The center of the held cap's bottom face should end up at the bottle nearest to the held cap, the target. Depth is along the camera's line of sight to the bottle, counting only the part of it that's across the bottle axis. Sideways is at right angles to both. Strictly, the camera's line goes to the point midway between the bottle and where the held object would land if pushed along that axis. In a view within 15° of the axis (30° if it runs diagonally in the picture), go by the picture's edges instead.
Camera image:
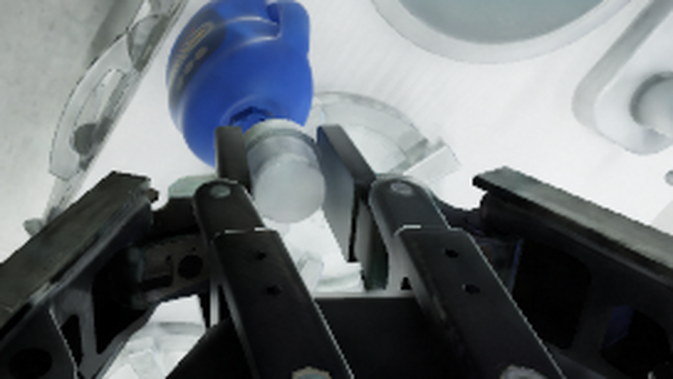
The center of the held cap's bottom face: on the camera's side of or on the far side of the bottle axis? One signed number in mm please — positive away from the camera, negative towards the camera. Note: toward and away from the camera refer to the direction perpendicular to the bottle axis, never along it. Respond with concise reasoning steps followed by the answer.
Leading end at (275, 157), bottle at (255, 140)
Gap along the axis ≈ 27.6 mm
Pushed straight on, it lands at (260, 122)
Its miss has a component of 15.0 px towards the camera
Scale that way ≈ 2.7 px/mm
Offset = 15.0 / 2.7 = 5.6 mm
Answer: -5.6

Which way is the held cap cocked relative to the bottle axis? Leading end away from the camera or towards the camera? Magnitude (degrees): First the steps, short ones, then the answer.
If it were straight, the held cap would be seen about 28° from end-on
It's seen about 24° from end-on
Its back end leans 28 - 24 = 4° towards the camera, so its leading end points away from the camera
Answer: Away, 4°

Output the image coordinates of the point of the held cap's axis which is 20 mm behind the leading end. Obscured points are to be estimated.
(287, 186)

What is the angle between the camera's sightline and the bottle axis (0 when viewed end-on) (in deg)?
25°

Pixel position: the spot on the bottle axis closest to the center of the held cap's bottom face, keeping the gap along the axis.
(269, 177)

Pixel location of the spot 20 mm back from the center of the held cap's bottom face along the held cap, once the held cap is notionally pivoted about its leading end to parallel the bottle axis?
(288, 190)
